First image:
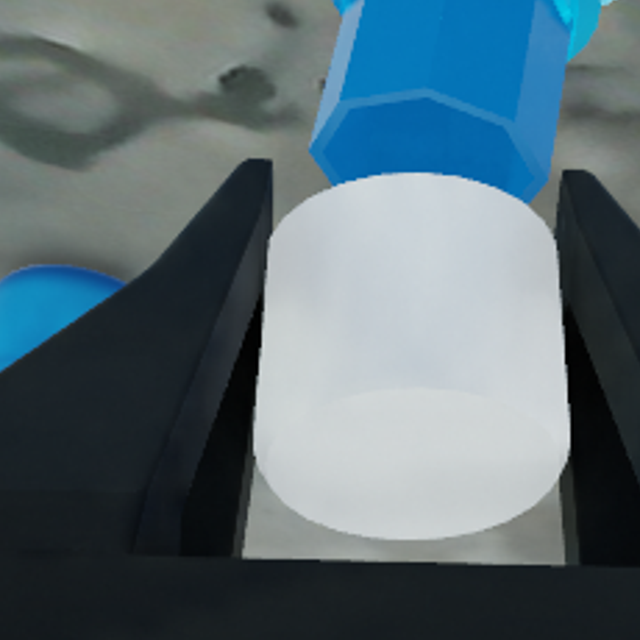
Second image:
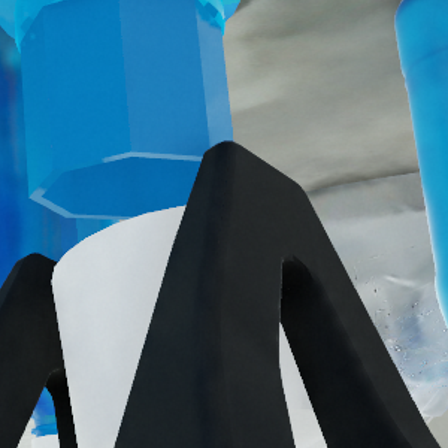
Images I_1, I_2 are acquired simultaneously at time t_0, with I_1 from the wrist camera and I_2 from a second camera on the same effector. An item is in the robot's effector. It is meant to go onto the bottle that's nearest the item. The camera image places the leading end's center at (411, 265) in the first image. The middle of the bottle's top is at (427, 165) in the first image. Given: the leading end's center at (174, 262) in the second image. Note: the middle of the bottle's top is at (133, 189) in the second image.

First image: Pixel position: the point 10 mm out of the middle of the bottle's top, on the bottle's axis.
(411, 242)
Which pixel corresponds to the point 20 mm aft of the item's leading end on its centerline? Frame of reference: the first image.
(412, 431)
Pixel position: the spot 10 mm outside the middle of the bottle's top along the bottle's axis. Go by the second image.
(140, 268)
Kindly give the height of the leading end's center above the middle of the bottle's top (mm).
8 mm
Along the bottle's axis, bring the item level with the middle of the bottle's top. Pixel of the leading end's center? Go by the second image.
(168, 198)
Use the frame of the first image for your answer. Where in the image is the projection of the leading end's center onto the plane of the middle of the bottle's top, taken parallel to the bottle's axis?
(424, 201)
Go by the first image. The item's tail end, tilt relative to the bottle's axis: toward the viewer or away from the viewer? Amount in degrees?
Toward, 3.2 deg
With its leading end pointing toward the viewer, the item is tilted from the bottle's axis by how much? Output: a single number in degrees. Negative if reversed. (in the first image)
-3.2
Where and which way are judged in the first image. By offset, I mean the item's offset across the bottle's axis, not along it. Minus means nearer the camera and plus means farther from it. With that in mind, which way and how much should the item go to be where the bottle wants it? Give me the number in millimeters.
-7 mm
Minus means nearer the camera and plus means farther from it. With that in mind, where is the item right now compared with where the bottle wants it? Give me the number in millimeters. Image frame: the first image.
+7 mm
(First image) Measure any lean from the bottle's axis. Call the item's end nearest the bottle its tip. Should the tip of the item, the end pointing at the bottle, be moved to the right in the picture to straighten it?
Yes
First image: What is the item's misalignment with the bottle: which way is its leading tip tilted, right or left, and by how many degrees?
Left, 9.7 degrees
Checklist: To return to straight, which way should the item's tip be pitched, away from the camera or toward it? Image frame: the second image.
The tip should be pitched 8.3° toward the camera.
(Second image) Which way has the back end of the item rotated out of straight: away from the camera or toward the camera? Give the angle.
Toward the camera, 8.3°
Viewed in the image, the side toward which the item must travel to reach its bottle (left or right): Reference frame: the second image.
Left
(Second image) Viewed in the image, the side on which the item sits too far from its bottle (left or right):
Right
